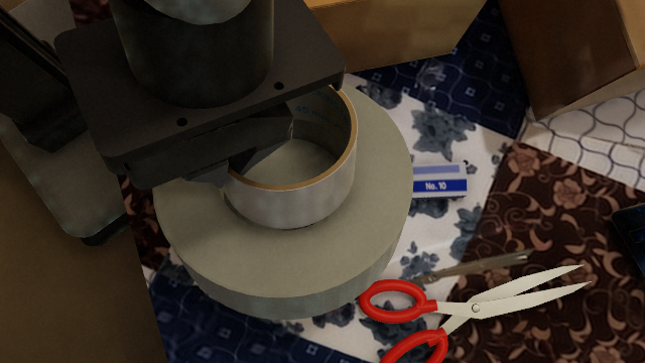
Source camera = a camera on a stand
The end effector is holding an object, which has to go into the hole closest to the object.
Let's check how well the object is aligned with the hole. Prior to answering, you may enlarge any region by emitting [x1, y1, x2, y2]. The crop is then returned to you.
[170, 40, 470, 340]
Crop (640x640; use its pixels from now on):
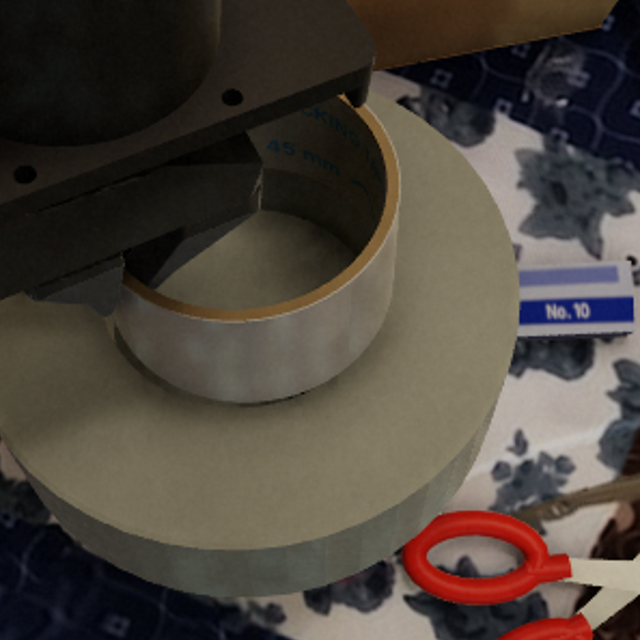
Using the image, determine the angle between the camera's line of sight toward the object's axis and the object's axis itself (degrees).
32°
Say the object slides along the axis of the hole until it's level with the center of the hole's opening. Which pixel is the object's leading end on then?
[252, 286]
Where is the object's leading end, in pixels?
[251, 273]
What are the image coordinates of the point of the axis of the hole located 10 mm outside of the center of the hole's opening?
[240, 260]
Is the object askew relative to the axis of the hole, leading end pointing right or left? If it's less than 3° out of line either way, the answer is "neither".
neither
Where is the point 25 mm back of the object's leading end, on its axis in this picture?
[245, 225]
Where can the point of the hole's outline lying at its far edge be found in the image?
[230, 163]
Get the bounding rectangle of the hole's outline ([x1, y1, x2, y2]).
[100, 163, 383, 407]
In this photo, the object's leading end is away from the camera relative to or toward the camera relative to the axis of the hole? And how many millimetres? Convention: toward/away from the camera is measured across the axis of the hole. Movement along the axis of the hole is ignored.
toward, 3 mm
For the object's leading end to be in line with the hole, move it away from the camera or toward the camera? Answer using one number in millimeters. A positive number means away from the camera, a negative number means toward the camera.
3
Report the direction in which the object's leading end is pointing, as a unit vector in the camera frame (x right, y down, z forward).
[0.01, 0.50, 0.86]
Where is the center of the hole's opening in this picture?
[242, 277]
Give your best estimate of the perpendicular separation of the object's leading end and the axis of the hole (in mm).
4 mm
